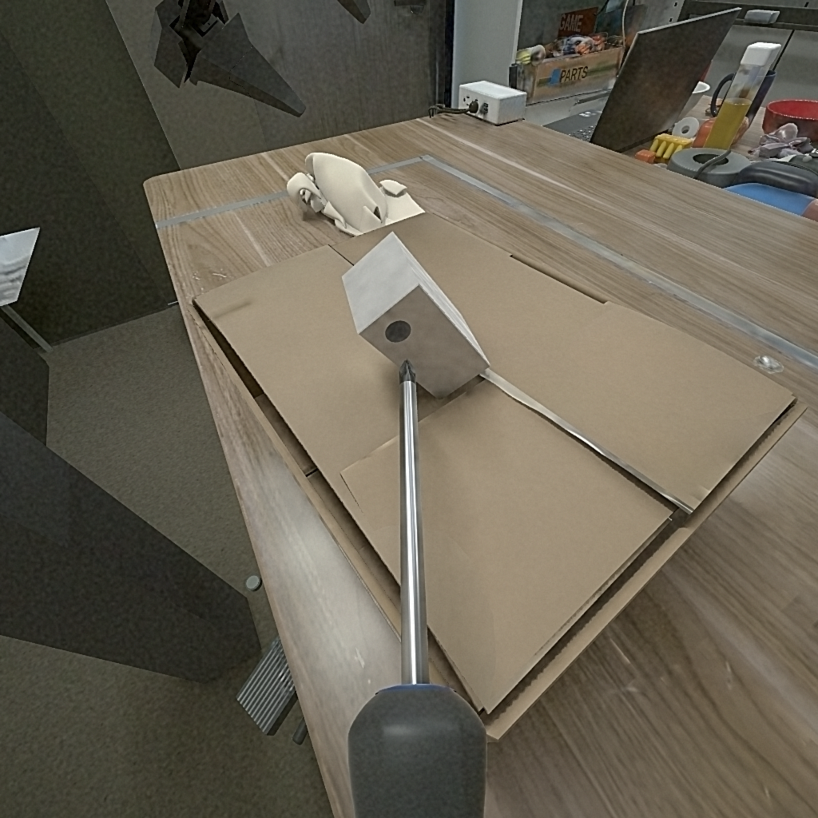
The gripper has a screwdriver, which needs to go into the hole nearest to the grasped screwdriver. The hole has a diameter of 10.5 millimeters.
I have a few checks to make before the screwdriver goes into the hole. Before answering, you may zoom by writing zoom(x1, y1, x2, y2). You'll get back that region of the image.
zoom(350, 310, 460, 420)
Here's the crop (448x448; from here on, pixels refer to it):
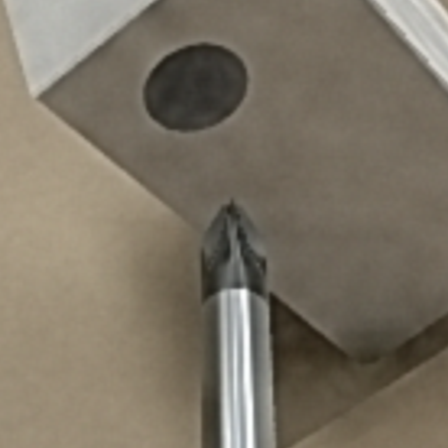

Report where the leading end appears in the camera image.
[232, 206]

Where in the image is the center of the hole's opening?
[196, 88]

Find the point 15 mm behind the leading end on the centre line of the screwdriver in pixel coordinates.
[234, 321]

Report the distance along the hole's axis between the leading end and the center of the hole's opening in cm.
1.31 cm

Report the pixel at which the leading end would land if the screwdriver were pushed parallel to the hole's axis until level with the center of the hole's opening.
[198, 119]

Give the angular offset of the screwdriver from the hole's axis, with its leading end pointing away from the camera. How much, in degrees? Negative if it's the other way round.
+4.4

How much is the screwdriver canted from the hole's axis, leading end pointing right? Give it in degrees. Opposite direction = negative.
+12.8

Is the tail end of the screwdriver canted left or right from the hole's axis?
left

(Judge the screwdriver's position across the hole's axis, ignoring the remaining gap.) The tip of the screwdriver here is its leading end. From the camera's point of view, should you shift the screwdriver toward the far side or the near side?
The near side

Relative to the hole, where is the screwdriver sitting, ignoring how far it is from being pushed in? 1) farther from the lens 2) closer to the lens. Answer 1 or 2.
1
